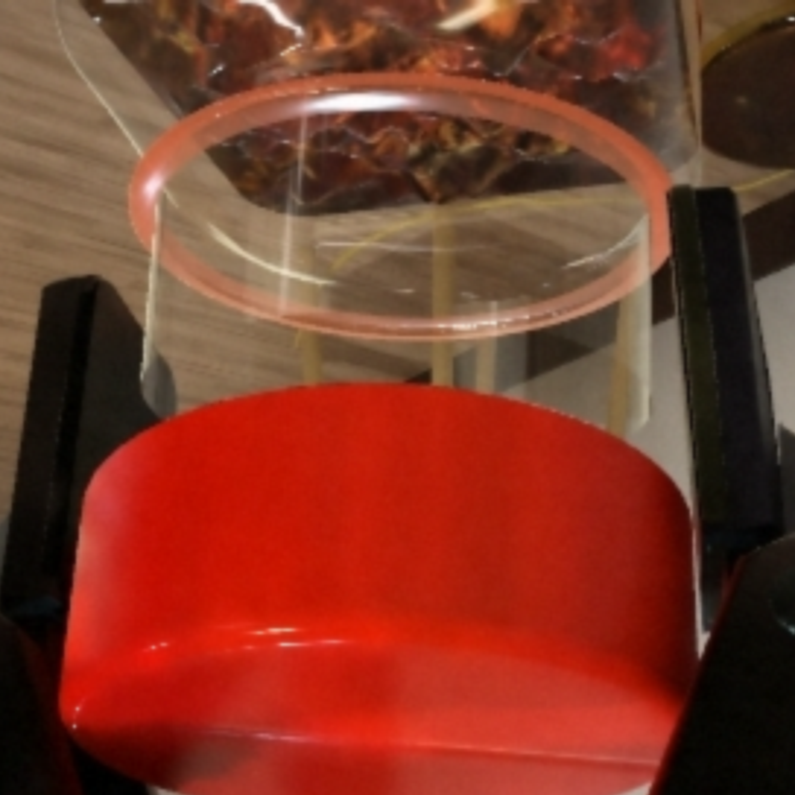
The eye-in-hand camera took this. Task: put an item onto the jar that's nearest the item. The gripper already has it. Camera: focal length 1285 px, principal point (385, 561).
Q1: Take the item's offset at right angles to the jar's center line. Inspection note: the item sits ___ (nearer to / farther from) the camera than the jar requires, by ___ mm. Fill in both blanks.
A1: Nearer to, 4.9 mm
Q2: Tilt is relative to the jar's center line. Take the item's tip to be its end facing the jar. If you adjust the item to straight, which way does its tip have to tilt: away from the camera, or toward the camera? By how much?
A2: Toward the camera, 13 degrees
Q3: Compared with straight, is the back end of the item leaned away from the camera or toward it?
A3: Toward the camera
